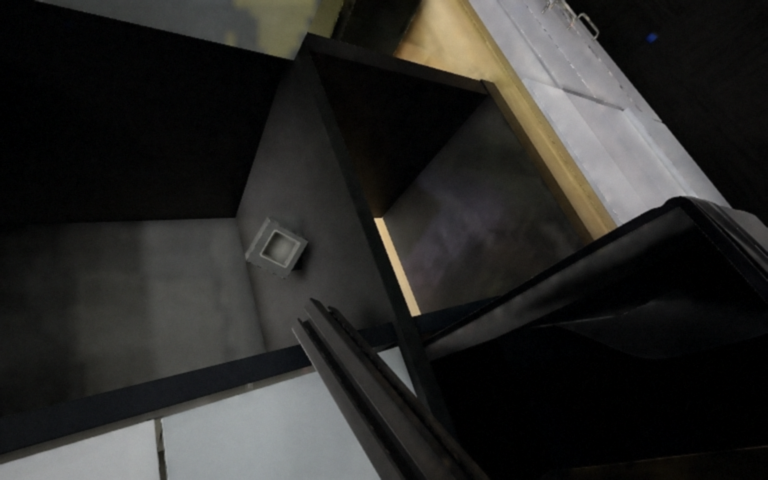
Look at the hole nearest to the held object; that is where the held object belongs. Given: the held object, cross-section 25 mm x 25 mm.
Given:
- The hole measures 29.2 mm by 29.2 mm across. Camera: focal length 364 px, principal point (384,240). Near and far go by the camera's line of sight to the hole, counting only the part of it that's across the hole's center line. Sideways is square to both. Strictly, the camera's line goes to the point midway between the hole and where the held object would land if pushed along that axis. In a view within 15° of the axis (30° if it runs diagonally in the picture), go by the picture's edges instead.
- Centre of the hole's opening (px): (280,249)
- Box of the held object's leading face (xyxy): [290, 297, 338, 340]
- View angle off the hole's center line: 14.8 deg
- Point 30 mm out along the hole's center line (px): (284,255)
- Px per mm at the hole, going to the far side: 0.9
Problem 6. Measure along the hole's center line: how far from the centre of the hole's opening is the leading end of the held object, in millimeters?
Hard to tell from nearly end-on: probably 131 to 173 mm. A side view would help.
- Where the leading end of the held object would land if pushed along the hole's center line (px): (284,259)
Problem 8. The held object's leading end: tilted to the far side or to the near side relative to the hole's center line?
Near side
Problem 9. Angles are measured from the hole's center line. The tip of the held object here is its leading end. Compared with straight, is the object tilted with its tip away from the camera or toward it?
It's tilted with its tip toward the camera.
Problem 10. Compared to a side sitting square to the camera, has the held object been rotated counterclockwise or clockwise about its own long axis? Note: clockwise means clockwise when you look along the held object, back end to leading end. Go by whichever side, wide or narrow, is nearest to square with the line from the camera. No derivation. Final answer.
Counterclockwise
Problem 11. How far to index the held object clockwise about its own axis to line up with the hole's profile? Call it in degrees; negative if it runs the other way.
-1.0
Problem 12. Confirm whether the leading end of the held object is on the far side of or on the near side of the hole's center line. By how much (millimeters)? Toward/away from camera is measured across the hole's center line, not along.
Far side, 12.6 mm
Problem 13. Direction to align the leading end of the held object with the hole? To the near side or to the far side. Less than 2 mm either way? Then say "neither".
Near side
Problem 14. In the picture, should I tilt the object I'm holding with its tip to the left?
No
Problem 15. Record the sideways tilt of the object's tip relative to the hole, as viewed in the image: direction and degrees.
Left, 4.9°
